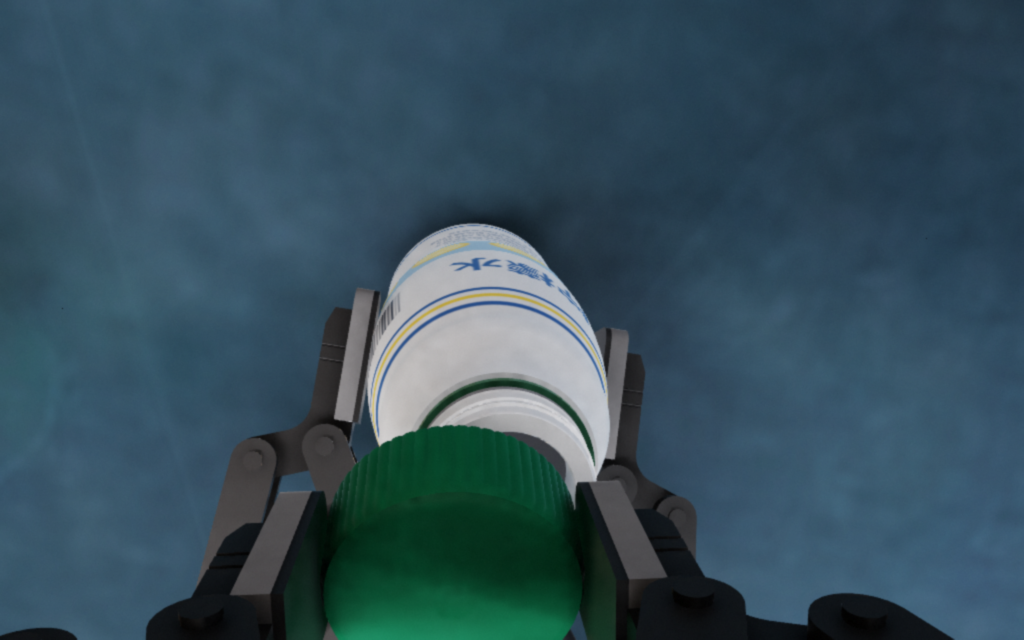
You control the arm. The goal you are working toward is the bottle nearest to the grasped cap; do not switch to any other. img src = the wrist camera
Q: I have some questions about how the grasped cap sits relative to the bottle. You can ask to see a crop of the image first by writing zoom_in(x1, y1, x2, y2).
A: zoom_in(240, 80, 800, 640)
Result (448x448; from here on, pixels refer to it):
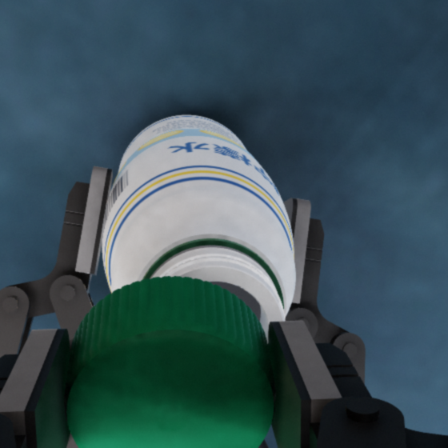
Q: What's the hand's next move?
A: Swing the grasped cap's rear end 14.8° to the near side, pivoting on its leading end. Move the grasped cap 10.2 mm right and 2.5 mm to the far side. Then push it straight on.
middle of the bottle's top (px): (213, 334)
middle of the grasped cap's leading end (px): (170, 358)
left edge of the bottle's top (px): (140, 343)
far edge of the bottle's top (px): (220, 401)
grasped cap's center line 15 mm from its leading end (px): (171, 407)
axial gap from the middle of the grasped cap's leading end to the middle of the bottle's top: 15.6 mm
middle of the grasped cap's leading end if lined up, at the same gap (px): (218, 363)
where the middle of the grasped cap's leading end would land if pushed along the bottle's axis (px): (169, 329)
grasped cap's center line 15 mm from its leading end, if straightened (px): (171, 390)
